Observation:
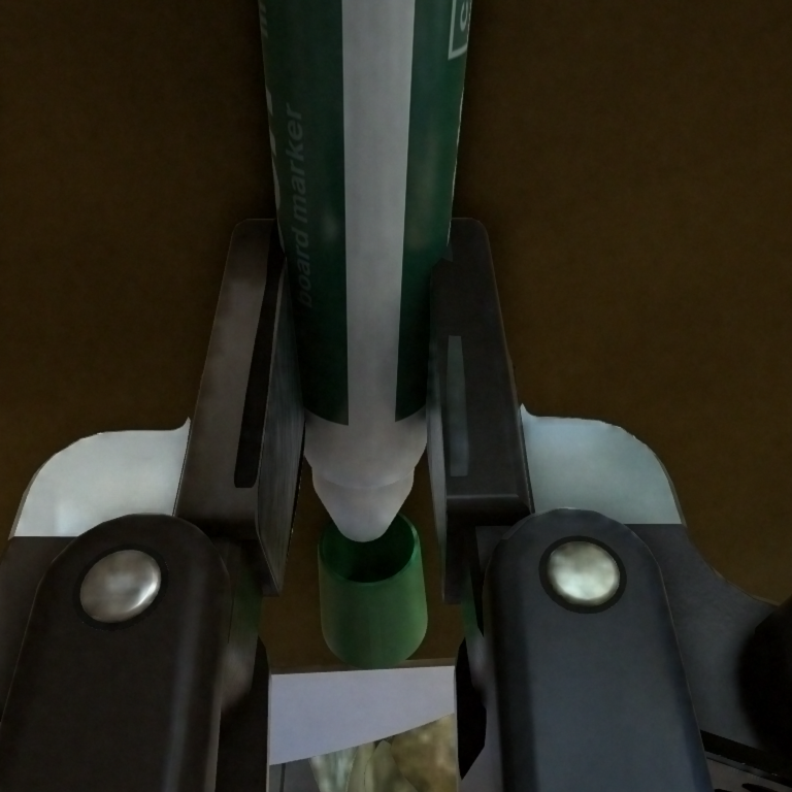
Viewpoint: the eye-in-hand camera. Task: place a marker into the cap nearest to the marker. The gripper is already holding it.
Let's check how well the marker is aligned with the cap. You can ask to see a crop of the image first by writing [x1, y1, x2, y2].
[160, 220, 540, 600]
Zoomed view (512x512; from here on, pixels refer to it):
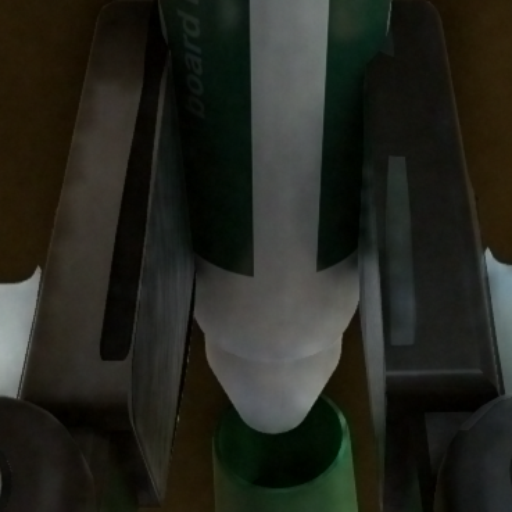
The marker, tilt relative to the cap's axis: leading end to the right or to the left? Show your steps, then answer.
Leading end at (273, 404)
30 mm back along its center line: (274, 198)
If it were straight, that would be at (256, 198)
The difference has a component of 18.5 px to the right
At about 10.89 px/mm, that's 18.5 / 10.89 = 1.7 mm
Its back end leans asin(1.7 / 30) = 3° that way, so its leading end points to the left
Final answer: Left
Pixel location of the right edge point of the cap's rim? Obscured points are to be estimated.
(342, 428)
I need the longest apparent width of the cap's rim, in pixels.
124
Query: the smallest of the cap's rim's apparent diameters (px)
102
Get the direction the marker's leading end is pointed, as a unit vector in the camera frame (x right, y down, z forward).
[-0.04, 0.76, 0.65]
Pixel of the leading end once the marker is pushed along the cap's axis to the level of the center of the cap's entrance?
(275, 433)
